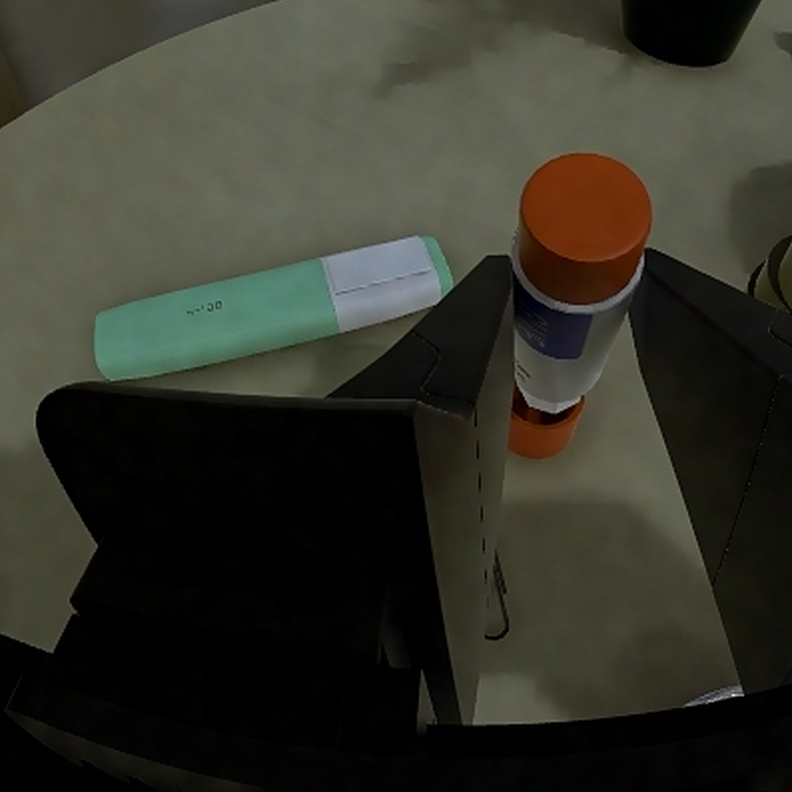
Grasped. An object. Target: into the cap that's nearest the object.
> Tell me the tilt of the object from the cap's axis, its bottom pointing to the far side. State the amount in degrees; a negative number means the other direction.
13

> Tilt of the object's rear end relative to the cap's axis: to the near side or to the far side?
Near side

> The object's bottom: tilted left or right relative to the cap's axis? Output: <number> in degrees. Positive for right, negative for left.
1

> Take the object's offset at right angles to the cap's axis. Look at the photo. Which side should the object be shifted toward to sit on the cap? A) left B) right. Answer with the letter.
A

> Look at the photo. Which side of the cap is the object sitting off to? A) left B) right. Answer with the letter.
B

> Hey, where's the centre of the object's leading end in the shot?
[551, 380]

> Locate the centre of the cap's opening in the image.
[542, 393]

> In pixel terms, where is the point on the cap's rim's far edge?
[549, 363]

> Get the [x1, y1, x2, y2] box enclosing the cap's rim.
[506, 362, 578, 425]

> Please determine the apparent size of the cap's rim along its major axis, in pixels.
73

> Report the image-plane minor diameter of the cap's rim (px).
62

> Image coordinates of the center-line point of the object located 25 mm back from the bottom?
[559, 344]

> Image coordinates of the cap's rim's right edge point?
[578, 400]

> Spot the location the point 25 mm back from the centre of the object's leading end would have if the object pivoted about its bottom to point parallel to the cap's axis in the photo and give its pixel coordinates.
[565, 321]

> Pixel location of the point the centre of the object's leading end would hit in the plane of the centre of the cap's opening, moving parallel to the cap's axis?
[548, 393]

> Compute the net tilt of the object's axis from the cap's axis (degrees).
13
